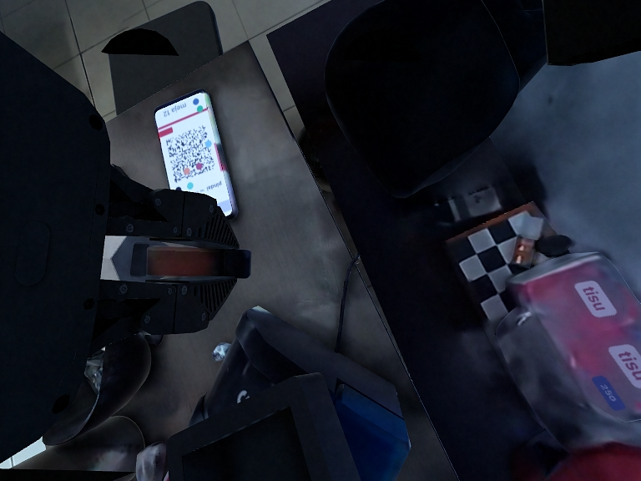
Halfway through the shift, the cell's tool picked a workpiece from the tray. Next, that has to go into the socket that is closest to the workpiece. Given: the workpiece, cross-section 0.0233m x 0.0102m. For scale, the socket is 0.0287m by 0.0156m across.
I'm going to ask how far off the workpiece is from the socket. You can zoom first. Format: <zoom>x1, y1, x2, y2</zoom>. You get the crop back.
<zoom>80, 140, 250, 310</zoom>
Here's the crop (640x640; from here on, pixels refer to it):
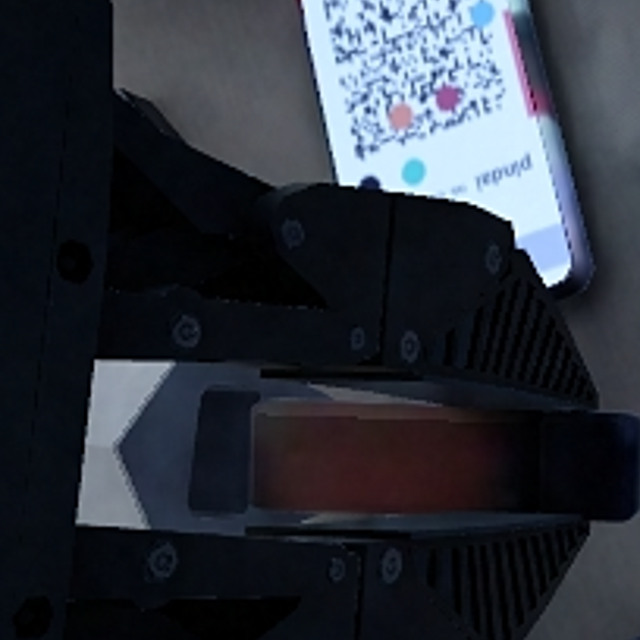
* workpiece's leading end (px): [258, 453]
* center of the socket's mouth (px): [226, 451]
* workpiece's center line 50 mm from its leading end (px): [490, 461]
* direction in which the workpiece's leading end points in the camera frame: [-1.00, -0.03, 0.05]
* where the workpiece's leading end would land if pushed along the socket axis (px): [227, 451]
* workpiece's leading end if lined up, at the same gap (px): [258, 453]
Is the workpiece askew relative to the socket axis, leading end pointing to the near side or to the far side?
near side
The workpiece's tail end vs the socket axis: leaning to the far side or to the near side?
far side
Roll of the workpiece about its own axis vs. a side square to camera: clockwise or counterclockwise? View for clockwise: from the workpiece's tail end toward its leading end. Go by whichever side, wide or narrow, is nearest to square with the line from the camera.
counterclockwise
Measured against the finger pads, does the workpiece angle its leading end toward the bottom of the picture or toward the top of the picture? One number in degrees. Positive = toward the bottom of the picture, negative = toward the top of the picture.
0
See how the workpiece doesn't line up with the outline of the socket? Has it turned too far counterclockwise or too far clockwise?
counterclockwise
